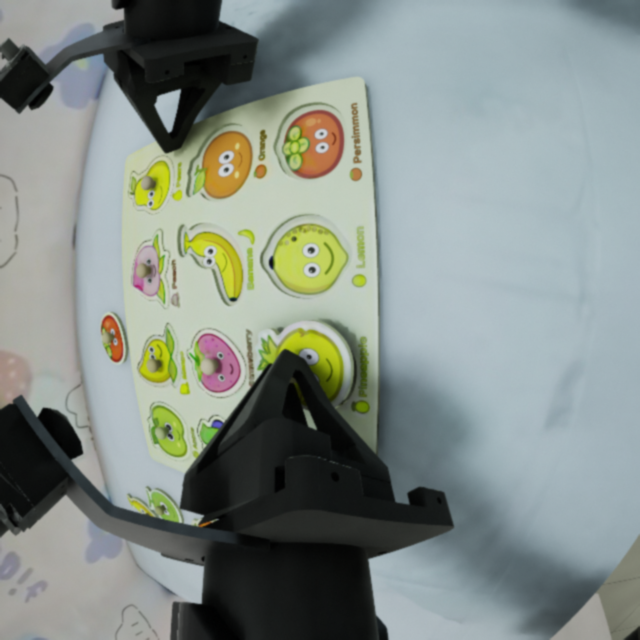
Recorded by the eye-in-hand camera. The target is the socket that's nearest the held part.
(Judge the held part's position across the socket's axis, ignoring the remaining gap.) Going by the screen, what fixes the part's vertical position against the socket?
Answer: Bring it lower

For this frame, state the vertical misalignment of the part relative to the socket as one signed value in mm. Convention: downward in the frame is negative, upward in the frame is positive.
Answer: +7 mm

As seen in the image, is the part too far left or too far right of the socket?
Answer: Too far right

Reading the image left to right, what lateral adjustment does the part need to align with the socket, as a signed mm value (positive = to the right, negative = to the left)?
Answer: -4 mm

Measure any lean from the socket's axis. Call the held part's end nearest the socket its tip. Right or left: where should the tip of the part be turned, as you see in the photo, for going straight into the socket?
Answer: left

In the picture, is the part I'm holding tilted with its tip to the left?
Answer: No
